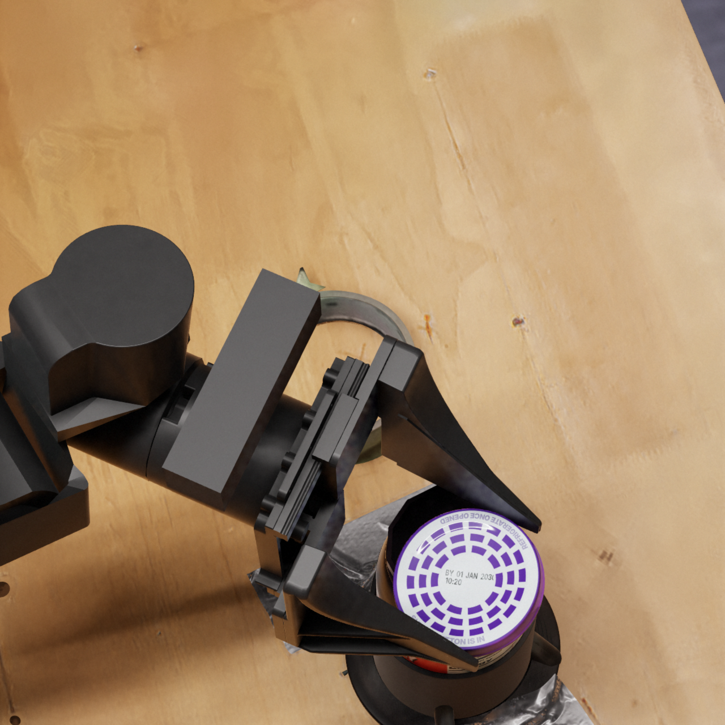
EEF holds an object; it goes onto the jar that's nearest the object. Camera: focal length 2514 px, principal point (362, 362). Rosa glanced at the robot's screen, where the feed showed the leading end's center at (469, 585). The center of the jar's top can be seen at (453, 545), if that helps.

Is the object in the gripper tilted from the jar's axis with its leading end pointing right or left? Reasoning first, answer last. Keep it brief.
Leading end at (469, 585)
10 mm back along its center line: (465, 577)
If it were straight, that would be at (469, 576)
The difference has a component of 4.1 px left
At about 2.3 px/mm, that's 4.1 / 2.3 = 1.8 mm
Its upper end leans asin(1.8 / 10) = 10° that way, so its leading end points right
Final answer: right

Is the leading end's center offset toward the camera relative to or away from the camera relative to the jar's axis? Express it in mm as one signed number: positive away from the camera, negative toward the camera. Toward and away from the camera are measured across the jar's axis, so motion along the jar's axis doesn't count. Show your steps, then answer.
Leading end at (469, 585), jar at (453, 545)
Gap along the axis ≈ 10.7 mm
Pushed straight on, it lands at (469, 593)
Its miss has a component of 47.9 px toward the camera
Scale that way ≈ 2.11 px/mm
Offset = 47.9 / 2.11 = 22.7 mm
Final answer: -22.7

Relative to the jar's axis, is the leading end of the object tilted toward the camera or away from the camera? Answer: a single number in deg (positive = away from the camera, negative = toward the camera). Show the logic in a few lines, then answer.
Leading end at (469, 585)
10 mm back along its center line: (465, 577)
If it were straight, that would be at (469, 576)
The difference has a component of 0.7 px toward the camera
At about 2.16 px/mm, that's 0.7 / 2.16 = 0.3 mm
Its upper end leans asin(0.3 / 10) = 2° that way, so its leading end points away from the camera
Final answer: +2

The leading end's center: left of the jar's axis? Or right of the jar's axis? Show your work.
Leading end at (469, 585), jar at (453, 545)
Gap along the axis ≈ 10.7 mm
Pushed straight on, it lands at (469, 593)
Its miss has a component of 16.4 px right
Scale that way ≈ 2.26 px/mm
Offset = 16.4 / 2.26 = 7.3 mm
Final answer: right
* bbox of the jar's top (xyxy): [386, 485, 519, 608]
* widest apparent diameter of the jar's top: 135 px
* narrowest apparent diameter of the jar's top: 123 px
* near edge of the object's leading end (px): (470, 658)
